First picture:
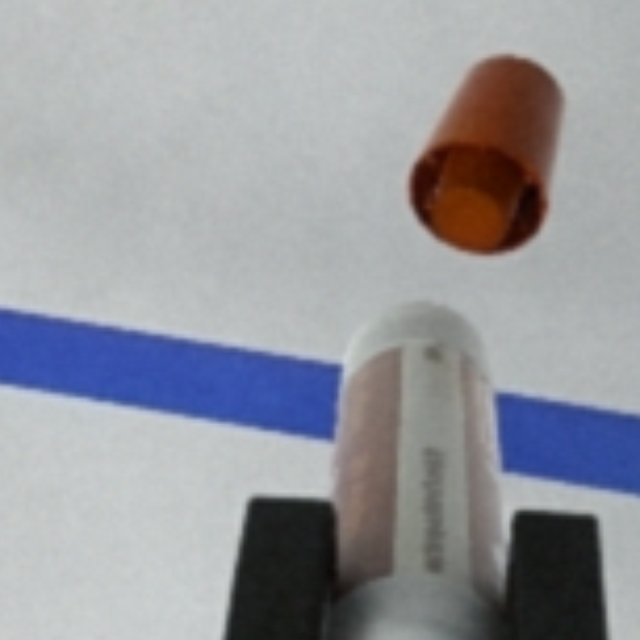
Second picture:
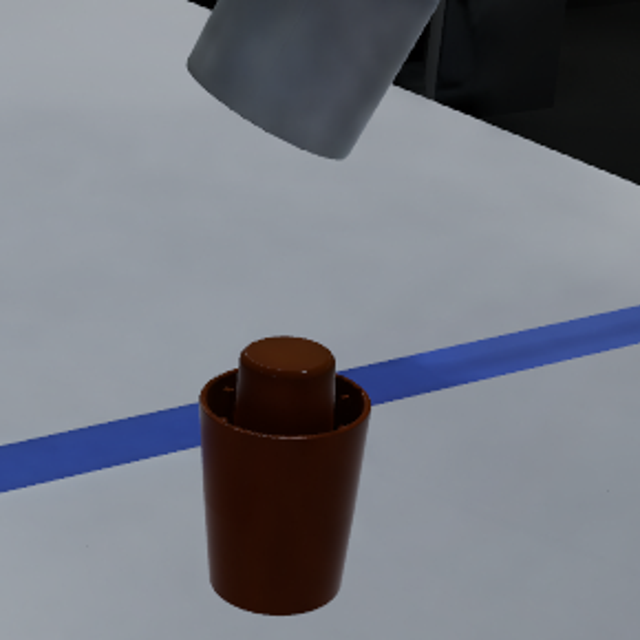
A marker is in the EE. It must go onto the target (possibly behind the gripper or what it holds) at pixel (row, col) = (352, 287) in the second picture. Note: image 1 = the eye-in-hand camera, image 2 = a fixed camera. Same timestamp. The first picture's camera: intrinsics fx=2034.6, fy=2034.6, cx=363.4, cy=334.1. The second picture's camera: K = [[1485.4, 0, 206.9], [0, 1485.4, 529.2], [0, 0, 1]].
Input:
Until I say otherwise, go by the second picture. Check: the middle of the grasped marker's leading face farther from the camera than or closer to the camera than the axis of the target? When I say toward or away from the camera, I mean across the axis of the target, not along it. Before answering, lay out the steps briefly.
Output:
The second picture: leading end at (266, 110), target at (287, 352)
The first picture: leading end at (417, 372), target at (467, 222)
Let g be the gap along the axis, d the offset away from the second picture's camera, and s the offset to the right in the second picture
s ≈ -3.2 mm
In the second picture it looks 22.4 mm out along the axis: 0.91 g + 0.41 d = 22.4
In the first picture it looks 0.5 mm across the axis (right is positive): -0.95 d + 0.3 s = 0.5
Solving: g = 25.3 mm, d = -1.5 mm
Answer: closer

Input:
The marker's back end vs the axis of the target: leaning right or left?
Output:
right

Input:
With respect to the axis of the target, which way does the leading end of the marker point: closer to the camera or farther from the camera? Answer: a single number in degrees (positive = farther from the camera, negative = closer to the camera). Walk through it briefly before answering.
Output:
If it were straight, the marker would be seen about 75° from end-on
It's seen about 79° from end-on
Its back end leans 79 - 75 = 4° farther from the camera, so its leading end points closer to the camera
Answer: -4

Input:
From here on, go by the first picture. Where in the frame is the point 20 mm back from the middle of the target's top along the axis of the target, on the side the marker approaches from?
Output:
(431, 322)

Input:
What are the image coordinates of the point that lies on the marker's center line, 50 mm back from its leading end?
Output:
(414, 529)

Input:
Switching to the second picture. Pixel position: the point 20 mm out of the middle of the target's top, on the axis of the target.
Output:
(297, 162)

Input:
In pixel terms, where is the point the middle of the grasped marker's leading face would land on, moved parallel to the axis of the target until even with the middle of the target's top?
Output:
(256, 357)

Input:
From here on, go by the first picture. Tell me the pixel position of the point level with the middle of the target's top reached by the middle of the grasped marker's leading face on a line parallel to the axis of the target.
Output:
(464, 244)
